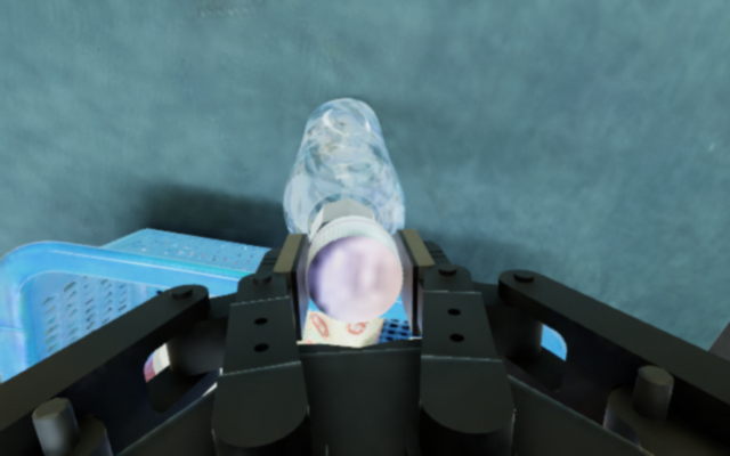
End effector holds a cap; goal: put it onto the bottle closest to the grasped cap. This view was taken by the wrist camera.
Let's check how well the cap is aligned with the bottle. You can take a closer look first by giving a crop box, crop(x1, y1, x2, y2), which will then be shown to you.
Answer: crop(260, 180, 400, 320)
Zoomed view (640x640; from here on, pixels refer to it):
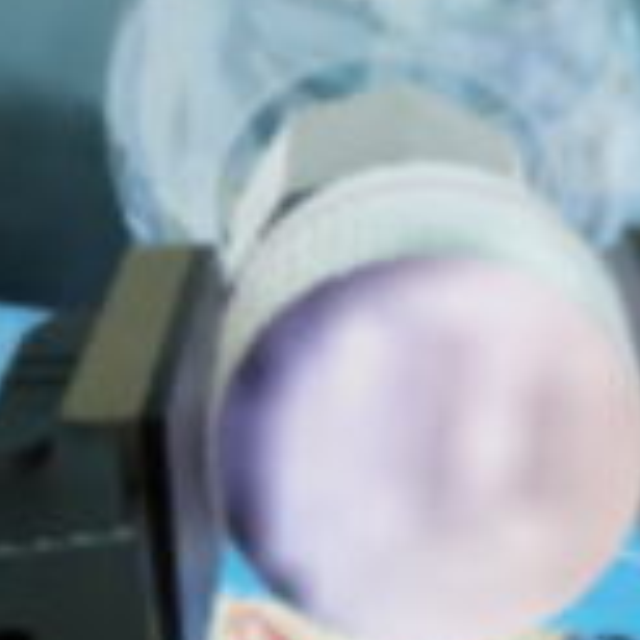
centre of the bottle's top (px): (389, 315)
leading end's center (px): (425, 356)
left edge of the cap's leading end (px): (222, 363)
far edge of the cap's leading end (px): (430, 540)
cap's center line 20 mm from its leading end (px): (431, 462)
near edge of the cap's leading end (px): (420, 161)
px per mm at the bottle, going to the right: 12.4
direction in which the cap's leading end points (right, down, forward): [-0.05, -0.30, 0.95]
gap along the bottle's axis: 3.7 mm
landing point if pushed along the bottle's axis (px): (424, 333)
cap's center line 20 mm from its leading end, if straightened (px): (432, 501)

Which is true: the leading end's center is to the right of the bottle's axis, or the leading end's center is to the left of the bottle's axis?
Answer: right

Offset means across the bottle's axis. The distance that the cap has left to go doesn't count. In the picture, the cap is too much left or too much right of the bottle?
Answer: Too much right

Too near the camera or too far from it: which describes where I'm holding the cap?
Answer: Too far from it.

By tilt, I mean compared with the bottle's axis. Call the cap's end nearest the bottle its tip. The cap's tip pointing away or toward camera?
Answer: away

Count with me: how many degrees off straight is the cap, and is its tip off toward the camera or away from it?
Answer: 9 degrees, away from the camera.
